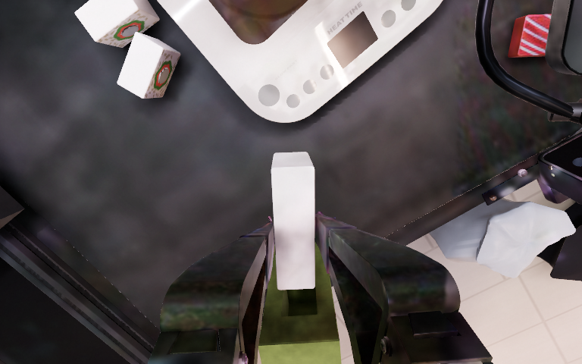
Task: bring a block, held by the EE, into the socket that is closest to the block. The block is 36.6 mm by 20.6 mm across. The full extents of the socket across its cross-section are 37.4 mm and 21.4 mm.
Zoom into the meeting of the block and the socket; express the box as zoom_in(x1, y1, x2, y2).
zoom_in(120, 74, 410, 364)
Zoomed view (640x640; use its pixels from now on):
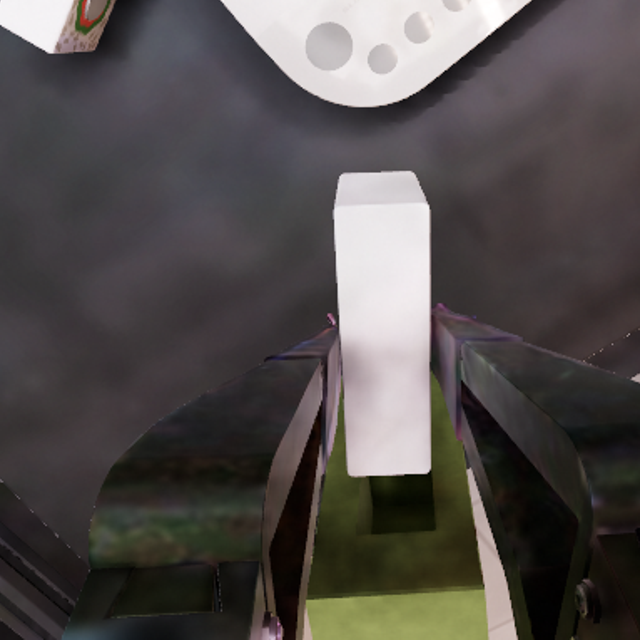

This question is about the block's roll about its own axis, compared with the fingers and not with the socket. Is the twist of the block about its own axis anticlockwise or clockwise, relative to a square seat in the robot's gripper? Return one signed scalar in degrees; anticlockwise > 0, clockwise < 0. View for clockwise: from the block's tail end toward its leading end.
-2

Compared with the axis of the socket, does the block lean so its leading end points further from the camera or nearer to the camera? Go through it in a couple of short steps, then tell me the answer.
If it were straight, the block would be seen about 54° from end-on
It's seen about 55° from end-on
Its tail end leans 55 - 54 = 1° further from the camera, so its leading end points nearer to the camera
=> Nearer

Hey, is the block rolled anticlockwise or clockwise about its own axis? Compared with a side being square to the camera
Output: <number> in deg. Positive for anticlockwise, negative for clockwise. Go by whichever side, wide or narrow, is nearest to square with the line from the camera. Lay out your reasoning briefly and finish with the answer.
Across its leading end, its midline runs from (348, 433) to (423, 429)
Square to the camera, that would run from (348, 432) to (423, 430)
So it's rolled about 1° anticlockwise
=> 1

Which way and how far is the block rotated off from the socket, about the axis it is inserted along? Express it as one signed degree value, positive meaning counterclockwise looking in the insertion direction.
+4°

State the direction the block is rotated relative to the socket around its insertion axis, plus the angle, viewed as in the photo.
counterclockwise, 4°

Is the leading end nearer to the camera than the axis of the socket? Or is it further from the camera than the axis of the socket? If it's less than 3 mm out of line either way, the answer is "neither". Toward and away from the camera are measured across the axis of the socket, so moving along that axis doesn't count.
Nearer

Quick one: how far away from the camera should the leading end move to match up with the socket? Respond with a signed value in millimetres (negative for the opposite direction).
5.5

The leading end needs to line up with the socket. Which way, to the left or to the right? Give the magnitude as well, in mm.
Right, 0.8 mm

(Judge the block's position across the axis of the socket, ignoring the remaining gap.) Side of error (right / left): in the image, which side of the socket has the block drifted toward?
Left

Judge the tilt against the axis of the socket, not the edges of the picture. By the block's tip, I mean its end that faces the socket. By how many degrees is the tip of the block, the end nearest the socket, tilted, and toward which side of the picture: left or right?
5° to the left
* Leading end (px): (386, 431)
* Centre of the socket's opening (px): (396, 483)
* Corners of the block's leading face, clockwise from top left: (349, 396), (417, 393), (431, 474), (347, 477)
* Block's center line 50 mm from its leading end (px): (381, 258)
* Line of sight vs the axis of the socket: 49 degrees
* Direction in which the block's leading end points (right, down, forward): [0.03, 0.96, 0.29]
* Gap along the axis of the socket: 22.3 mm
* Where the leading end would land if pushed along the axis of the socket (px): (394, 496)
